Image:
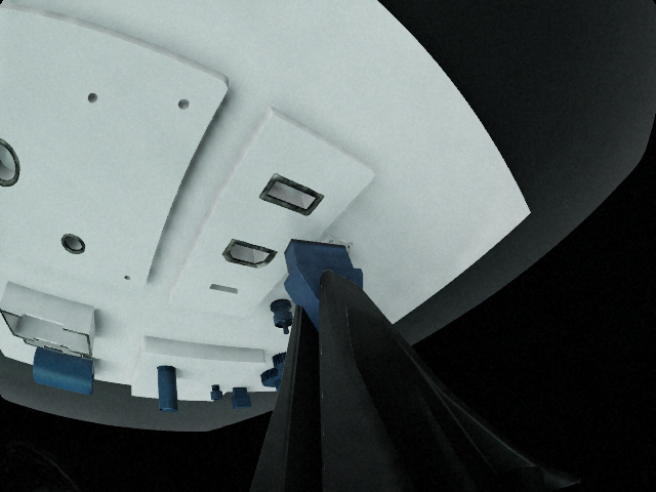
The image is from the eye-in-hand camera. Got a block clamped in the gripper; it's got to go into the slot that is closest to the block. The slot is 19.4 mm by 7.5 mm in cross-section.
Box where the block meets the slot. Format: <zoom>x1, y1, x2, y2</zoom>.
<zoom>180, 90, 370, 280</zoom>
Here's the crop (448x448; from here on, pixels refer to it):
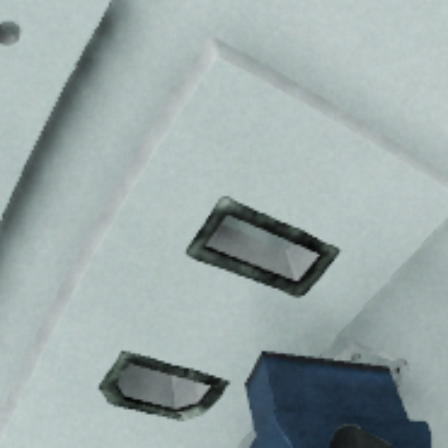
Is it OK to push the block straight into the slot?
Not yet. Twist the block 12° clockwise, as seen from its rear end. Move the block 2.2 mm left and 3.4 mm farther from the camera. Then guide it straight in.
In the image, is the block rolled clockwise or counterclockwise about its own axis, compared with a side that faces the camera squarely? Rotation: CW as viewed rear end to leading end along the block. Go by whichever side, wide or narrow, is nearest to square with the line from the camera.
clockwise
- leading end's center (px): x=318, y=375
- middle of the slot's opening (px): x=264, y=252
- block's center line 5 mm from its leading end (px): x=327, y=406
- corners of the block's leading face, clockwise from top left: x=262, y=350, x=389, y=366, x=366, y=396, x=244, y=384
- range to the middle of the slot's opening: 10.9 cm
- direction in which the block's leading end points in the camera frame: [-0.26, -0.76, 0.60]
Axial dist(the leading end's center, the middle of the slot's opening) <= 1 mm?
no
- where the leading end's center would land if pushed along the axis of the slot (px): x=273, y=232
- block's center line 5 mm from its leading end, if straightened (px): x=328, y=405
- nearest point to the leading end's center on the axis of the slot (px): x=307, y=395
